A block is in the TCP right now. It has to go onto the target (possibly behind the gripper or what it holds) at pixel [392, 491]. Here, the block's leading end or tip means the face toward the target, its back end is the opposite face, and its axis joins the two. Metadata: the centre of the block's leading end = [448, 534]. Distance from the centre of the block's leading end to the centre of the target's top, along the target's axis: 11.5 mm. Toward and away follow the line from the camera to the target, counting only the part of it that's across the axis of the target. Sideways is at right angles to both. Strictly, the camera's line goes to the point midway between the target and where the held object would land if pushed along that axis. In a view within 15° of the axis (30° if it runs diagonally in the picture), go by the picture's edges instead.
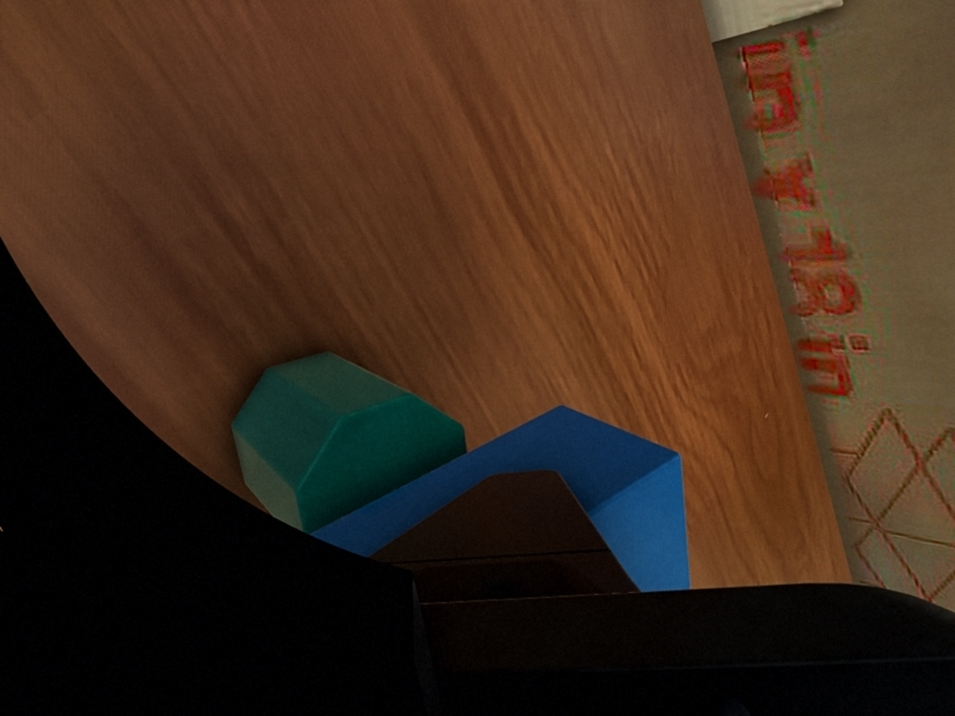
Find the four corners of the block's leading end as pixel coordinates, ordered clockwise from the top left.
[269, 552], [561, 402], [578, 521], [317, 687]

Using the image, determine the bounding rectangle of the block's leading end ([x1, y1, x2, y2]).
[269, 402, 578, 687]

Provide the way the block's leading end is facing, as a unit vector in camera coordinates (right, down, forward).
[-0.57, -0.22, 0.79]

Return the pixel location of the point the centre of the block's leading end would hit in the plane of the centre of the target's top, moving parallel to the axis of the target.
[416, 510]

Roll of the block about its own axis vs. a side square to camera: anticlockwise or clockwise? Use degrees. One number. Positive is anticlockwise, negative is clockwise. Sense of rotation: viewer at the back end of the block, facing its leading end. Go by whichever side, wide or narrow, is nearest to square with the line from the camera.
-31

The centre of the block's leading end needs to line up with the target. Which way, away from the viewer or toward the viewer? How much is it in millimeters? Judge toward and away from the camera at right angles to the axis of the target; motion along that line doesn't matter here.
Toward, 7.3 mm

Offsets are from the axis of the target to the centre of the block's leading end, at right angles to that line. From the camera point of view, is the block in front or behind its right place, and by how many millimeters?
Behind, 7.3 mm

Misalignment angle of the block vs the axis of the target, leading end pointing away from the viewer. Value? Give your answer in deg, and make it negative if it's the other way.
-1

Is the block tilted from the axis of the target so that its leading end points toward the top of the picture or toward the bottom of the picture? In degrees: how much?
0°

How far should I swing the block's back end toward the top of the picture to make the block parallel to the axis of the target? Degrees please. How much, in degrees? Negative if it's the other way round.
0
